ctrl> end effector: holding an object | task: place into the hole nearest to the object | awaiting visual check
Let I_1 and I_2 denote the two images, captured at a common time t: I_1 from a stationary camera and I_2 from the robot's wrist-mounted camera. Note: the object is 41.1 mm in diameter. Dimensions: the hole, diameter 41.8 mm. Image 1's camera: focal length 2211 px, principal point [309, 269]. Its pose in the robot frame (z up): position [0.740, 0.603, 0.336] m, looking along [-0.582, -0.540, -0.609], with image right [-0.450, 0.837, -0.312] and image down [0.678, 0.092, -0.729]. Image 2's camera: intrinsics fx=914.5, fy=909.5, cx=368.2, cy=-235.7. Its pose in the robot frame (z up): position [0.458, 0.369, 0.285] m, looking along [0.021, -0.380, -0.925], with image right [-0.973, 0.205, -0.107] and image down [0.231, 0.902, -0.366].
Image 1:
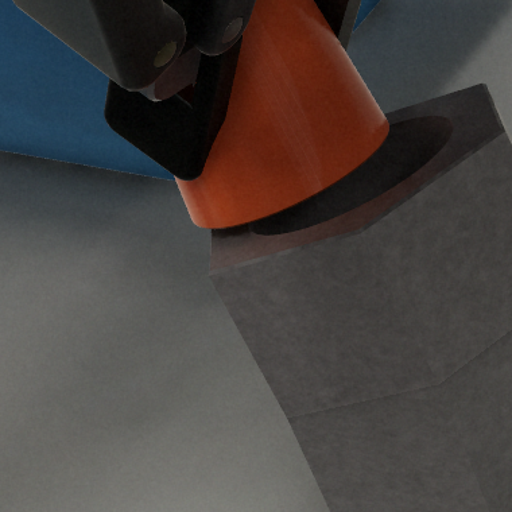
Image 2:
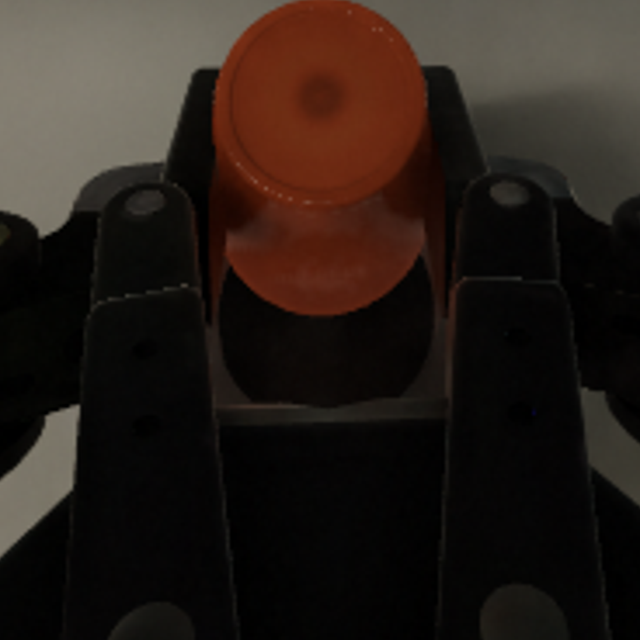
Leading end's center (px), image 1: [290, 172]
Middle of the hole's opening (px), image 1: [350, 174]
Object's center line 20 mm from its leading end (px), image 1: [243, 79]
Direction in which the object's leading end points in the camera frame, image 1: [0.43, 0.84, 0.32]
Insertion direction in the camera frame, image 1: [0.45, 0.84, 0.30]
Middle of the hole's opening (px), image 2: [326, 285]
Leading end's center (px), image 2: [323, 190]
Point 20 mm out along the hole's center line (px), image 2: [325, 258]
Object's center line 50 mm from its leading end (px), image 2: [320, 100]
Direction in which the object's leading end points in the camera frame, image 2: [-0.03, 0.63, 0.78]
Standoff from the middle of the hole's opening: 2.3 mm
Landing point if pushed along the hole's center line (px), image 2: [324, 193]
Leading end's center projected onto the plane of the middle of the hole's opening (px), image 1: [296, 182]
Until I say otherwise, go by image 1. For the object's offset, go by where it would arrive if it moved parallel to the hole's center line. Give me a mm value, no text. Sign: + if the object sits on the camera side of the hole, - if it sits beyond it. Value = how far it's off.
-12.1
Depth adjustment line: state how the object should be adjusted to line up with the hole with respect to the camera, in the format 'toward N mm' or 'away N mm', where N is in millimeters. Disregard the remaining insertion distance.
toward 12.1 mm
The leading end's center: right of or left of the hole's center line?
Left
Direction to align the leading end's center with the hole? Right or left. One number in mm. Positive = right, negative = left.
+9.6
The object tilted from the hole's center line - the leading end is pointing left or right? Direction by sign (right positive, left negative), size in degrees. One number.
-1
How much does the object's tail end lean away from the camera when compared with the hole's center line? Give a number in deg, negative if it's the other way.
-1
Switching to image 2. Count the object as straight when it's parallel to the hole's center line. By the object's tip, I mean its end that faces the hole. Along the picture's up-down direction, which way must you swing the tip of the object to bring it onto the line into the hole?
Downward
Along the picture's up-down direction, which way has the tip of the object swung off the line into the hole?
Upward
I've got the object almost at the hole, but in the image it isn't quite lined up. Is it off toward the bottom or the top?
top
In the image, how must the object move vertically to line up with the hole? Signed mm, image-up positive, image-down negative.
-15.4 mm
